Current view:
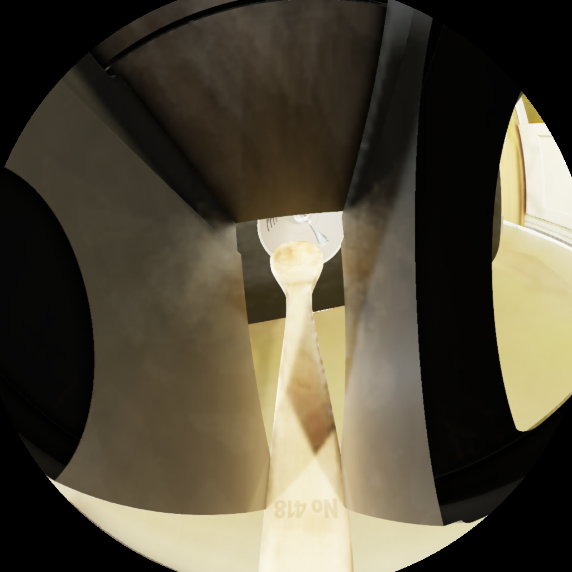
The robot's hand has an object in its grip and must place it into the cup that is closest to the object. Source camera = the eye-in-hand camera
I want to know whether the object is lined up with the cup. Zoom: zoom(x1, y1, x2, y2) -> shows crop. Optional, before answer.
zoom(140, 130, 360, 350)
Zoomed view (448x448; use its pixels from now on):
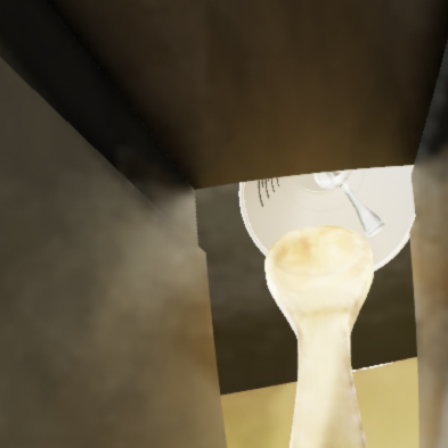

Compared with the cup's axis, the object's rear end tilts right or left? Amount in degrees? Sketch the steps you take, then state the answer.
Leading end at [315, 231]
50 mm back along its center line: [318, 264]
If it were straight, that would be at [320, 260]
The difference has a component of 2.2 px left
At about 2.46 px/mm, that's 2.2 / 2.46 = 0.9 mm
Its rear end leans asin(0.9 / 50) = 1° that way, so its leading end points right
Answer: 1° left

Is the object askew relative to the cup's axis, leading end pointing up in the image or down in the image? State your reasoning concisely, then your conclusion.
Leading end at [315, 231]
50 mm back along its center line: [318, 264]
If it were straight, that would be at [320, 260]
The difference has a component of 3.9 px down in the image
At about 2.32 px/mm, that's 3.9 / 2.32 = 1.7 mm
Its rear end leans asin(1.7 / 50) = 2° that way, so its leading end points up in the image
Answer: up

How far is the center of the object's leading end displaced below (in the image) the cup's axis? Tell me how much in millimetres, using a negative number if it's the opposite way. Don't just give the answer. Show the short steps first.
Leading end at [315, 231], cup at [332, 196]
Gap along the axis ≈ 9.0 mm
Pushed straight in, it lands at [315, 227]
Its miss has a component of 30.7 px down in the image
Scale that way ≈ 1.83 px/mm
Offset = 30.7 / 1.83 = 16.8 mm
Answer: 16.8
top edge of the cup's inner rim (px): [333, 108]
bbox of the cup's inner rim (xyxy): [243, 109, 418, 278]
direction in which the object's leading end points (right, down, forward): [0.02, -0.46, 0.89]
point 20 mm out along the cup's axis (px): [335, 203]
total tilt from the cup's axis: 2°
